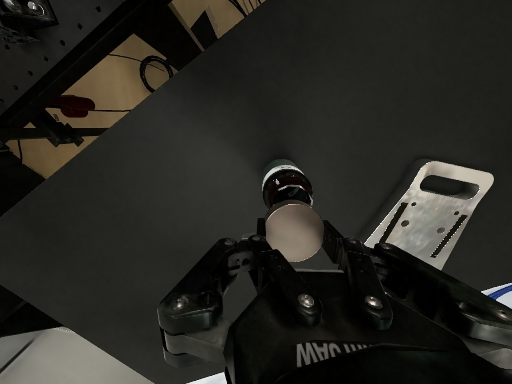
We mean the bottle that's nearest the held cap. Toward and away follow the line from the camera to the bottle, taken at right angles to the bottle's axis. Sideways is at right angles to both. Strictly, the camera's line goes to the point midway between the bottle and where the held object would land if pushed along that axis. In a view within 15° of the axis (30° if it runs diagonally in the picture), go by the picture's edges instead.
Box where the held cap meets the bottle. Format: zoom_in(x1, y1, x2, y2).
zoom_in(220, 170, 340, 290)
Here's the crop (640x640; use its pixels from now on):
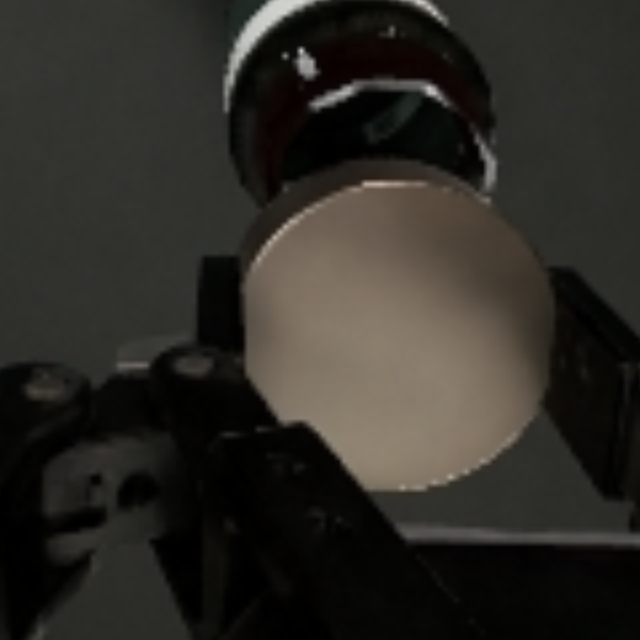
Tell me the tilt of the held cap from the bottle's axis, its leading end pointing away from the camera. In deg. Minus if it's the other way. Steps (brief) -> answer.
Leading end at (375, 300)
10 mm back along its center line: (385, 322)
If it were straight, that would be at (384, 333)
The difference has a component of 9.0 px closer to the camera
At about 4.85 px/mm, that's 9.0 / 4.85 = 1.9 mm
Its rear end leans asin(1.9 / 10) = 11° that way, so its leading end points farther from the camera
So: +11
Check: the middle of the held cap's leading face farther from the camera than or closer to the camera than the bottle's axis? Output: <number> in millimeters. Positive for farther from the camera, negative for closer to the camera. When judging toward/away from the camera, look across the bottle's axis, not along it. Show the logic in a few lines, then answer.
Leading end at (375, 300), bottle at (381, 184)
Gap along the axis ≈ 30.1 mm
Pushed straight on, it lands at (351, 222)
Its miss has a component of 26.9 px farther from the camera
Scale that way ≈ 4.16 px/mm
Offset = 26.9 / 4.16 = 6.5 mm
So: +6.5
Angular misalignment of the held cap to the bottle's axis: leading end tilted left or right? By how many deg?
4 deg left
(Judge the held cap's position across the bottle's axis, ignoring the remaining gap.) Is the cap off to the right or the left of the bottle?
It's off to the left.
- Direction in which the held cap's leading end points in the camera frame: [0.02, -0.18, 0.98]
